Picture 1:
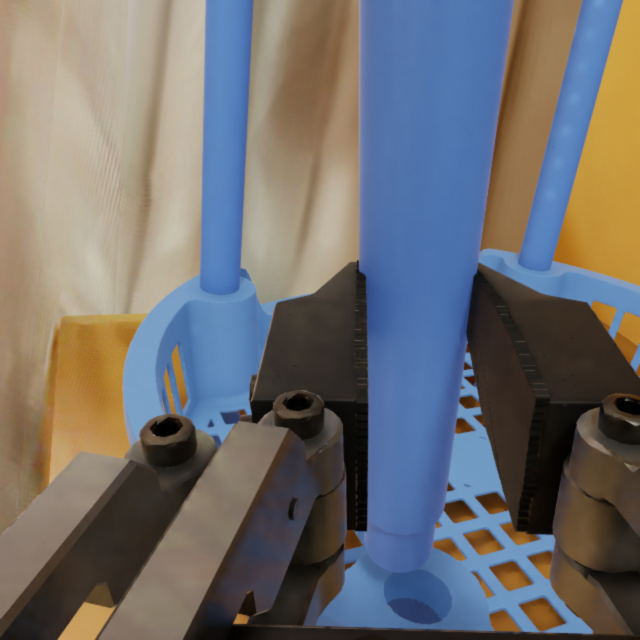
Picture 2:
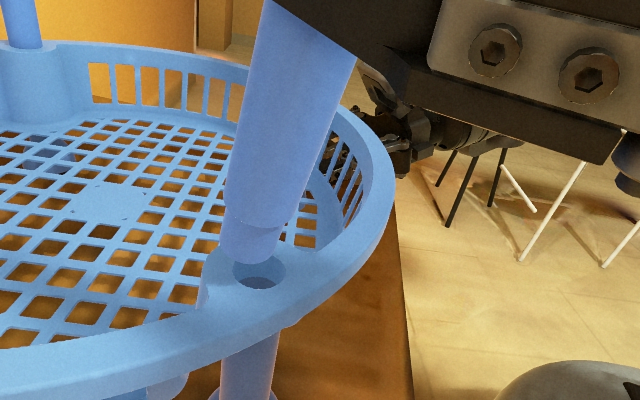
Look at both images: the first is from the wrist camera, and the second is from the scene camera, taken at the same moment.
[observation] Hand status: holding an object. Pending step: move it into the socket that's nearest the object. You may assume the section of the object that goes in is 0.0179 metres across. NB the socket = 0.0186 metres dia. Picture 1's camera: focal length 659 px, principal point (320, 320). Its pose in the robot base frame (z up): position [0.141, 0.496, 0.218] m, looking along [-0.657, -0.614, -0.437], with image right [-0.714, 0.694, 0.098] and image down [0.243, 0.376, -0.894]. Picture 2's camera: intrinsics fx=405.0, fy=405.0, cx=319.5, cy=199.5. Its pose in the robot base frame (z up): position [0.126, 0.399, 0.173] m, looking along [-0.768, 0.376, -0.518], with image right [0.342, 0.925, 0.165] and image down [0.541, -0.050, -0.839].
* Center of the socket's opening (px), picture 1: (417, 594)
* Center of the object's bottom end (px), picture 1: (398, 543)
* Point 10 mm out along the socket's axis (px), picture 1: (423, 568)
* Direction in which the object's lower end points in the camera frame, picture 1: [0.04, 0.78, 0.63]
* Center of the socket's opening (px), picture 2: (259, 269)
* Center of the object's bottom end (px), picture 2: (247, 242)
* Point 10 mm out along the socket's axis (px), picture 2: (261, 247)
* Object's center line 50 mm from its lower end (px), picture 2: (286, 113)
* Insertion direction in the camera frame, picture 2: [-0.17, 0.84, 0.52]
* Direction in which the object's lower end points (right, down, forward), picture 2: [-0.31, 0.68, 0.67]
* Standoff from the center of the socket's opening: 16.6 mm
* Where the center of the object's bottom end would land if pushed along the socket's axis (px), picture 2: (243, 281)
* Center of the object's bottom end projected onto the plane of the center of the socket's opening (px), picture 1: (389, 588)
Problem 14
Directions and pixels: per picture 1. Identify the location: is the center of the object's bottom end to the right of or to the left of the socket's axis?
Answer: Left
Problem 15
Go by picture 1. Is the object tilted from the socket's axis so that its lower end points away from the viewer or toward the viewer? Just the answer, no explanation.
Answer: Away
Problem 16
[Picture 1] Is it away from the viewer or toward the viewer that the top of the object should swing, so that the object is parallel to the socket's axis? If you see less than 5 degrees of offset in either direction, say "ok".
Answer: Away
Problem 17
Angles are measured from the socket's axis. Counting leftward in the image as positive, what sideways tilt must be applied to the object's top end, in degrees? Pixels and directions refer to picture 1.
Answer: -4°
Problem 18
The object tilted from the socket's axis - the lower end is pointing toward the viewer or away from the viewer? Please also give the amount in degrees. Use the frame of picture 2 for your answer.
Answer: Away, 13 degrees
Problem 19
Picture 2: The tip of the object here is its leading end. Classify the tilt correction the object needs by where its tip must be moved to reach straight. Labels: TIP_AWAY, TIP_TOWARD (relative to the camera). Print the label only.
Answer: TIP_TOWARD
